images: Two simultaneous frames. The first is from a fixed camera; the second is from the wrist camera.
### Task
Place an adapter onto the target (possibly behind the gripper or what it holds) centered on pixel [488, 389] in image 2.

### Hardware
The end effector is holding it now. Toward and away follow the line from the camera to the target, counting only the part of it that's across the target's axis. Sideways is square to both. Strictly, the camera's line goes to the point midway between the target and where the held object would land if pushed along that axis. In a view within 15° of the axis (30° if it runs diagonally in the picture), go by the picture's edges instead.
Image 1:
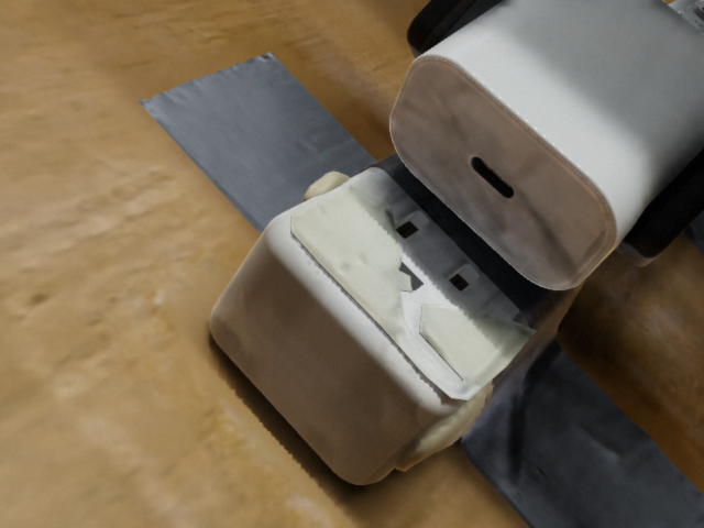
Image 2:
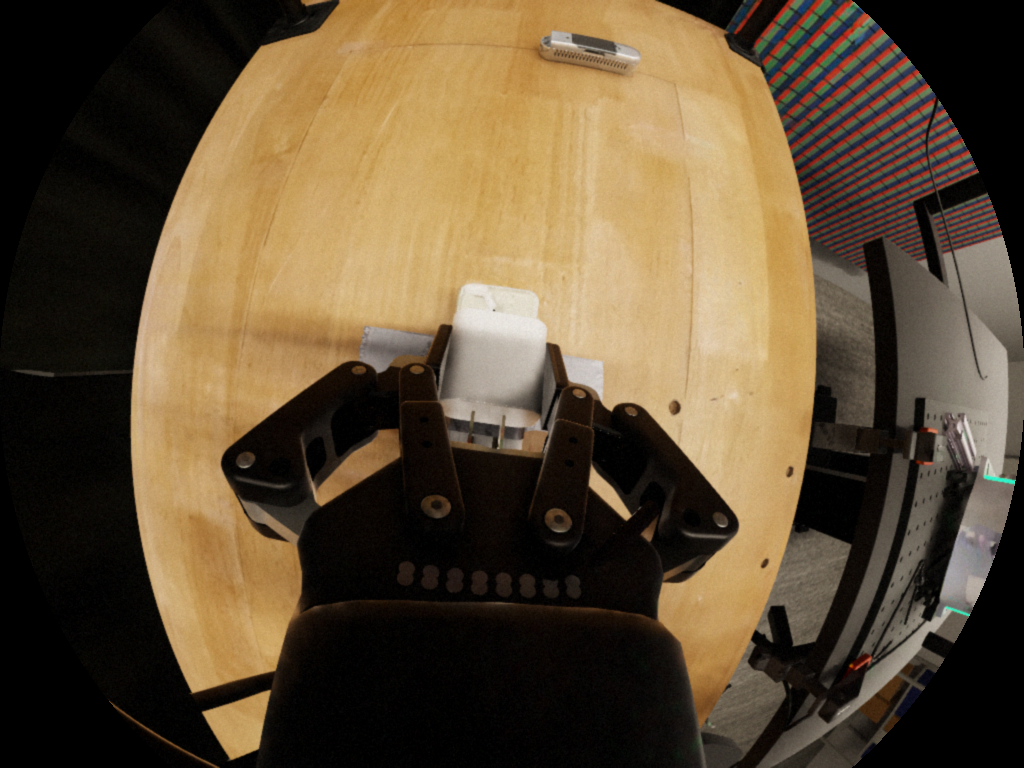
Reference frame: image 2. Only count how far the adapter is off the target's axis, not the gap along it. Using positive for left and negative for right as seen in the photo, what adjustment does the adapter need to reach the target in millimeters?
+0.9 mm
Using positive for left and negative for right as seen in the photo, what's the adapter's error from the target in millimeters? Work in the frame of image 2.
-0.9 mm
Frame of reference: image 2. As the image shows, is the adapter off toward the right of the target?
Yes
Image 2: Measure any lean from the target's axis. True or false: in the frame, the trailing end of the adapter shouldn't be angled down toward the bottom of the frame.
False
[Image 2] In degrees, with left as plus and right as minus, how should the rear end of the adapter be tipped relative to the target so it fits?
+5.8°
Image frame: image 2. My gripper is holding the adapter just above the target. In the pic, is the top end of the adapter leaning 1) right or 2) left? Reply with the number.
1
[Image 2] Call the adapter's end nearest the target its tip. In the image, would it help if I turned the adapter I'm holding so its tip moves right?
Yes
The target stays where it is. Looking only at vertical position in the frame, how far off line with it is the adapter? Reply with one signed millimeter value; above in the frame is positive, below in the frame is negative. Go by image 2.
+3.8 mm
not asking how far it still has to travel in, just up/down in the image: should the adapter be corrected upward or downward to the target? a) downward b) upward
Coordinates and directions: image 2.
a
